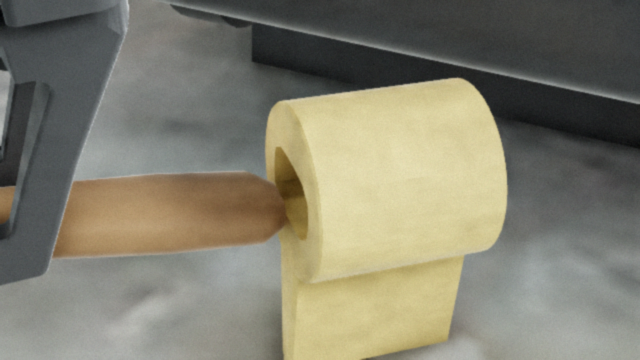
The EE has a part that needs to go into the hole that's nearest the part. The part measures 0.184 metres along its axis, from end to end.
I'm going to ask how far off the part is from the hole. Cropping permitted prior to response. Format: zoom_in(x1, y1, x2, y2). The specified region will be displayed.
zoom_in(20, 40, 330, 350)
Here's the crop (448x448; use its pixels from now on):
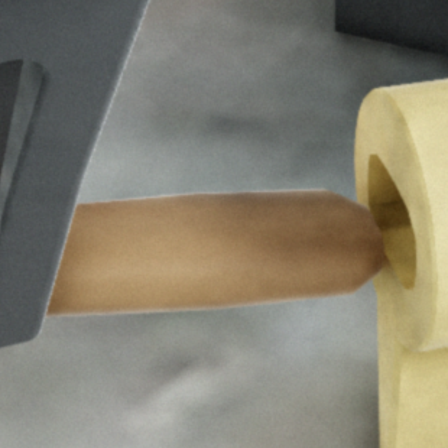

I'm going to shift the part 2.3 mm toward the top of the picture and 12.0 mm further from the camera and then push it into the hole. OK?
Not yet. That move goes the wrong way. Swing the part's back end 5.0° toward the bottom of the picture and 4.9° further from the camera, pivoting on its leading end. Shift the part 2.3 mm toward the top of the picture and 12.0 mm nearer to the camera. Then slide it straight in.
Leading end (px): [370, 238]
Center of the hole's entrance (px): [390, 221]
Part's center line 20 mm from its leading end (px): [256, 246]
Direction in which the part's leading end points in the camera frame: [0.93, -0.06, 0.36]
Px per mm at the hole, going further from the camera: 1.6

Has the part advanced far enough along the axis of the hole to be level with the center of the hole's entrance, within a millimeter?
Yes
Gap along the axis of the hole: 0.8 mm
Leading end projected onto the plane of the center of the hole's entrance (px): [375, 237]
